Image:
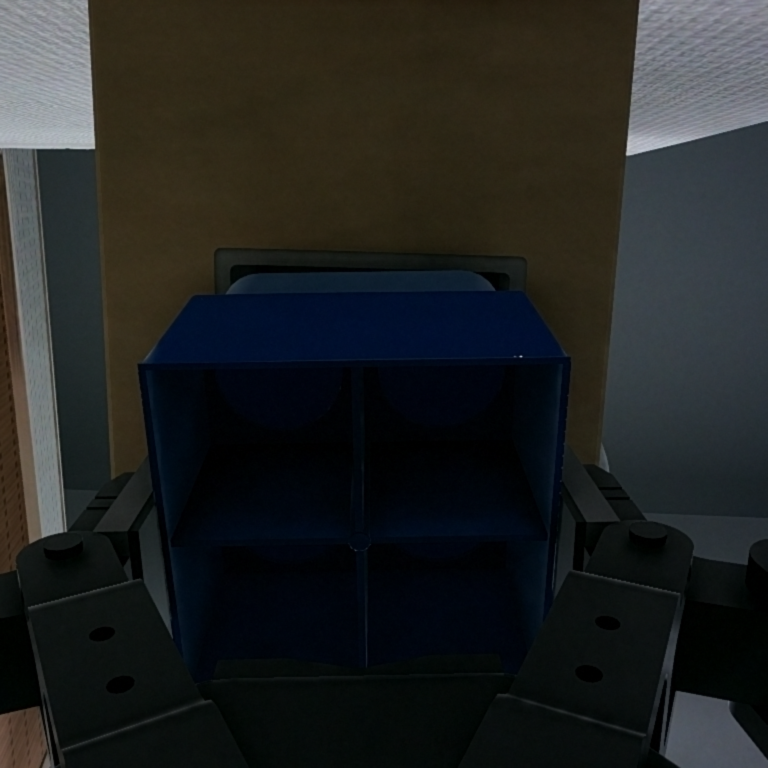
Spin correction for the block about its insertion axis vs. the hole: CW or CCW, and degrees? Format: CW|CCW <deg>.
CW 2
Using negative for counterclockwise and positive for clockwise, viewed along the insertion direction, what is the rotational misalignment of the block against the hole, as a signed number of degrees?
-2°
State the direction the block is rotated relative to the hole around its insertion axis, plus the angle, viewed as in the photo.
counterclockwise, 2°
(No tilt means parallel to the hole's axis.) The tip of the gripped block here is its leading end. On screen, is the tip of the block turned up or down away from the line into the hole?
up
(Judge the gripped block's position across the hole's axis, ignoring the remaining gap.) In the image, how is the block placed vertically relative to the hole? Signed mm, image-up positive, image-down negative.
+2.7 mm
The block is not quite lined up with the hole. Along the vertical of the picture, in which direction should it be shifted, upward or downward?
Downward
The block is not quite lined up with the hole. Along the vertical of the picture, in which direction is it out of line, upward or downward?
Upward
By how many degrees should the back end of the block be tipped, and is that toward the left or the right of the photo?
4°, toward the left.
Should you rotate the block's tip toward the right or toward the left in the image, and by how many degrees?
Toward the right, 4°
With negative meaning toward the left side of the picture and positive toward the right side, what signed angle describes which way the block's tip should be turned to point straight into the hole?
+4°
